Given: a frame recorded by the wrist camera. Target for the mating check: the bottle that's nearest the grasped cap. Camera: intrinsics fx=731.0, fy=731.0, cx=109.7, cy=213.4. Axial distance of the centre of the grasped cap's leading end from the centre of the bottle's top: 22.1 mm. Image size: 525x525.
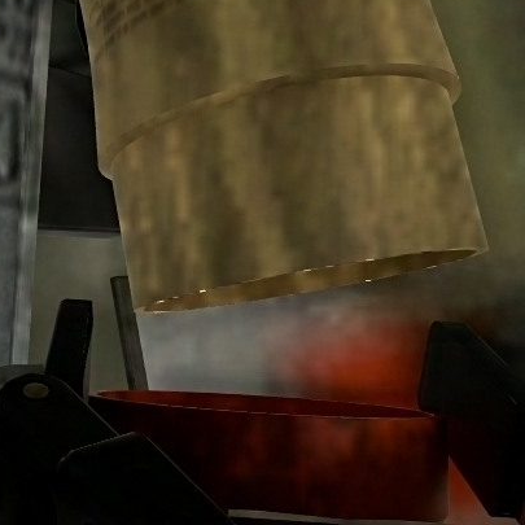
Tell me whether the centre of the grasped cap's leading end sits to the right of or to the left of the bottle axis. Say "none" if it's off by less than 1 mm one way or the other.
left
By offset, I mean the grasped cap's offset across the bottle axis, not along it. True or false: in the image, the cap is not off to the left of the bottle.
False
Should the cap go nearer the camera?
Yes
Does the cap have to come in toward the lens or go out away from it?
in
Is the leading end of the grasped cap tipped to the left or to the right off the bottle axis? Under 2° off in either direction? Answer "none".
right
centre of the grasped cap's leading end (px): (257, 401)
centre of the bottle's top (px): (300, 285)
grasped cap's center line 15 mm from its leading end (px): (256, 474)
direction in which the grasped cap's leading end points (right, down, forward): [0.05, -0.98, 0.19]
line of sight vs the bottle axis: 87°
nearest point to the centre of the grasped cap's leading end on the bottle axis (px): (324, 397)
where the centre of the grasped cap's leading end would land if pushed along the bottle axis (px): (237, 300)
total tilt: 12°
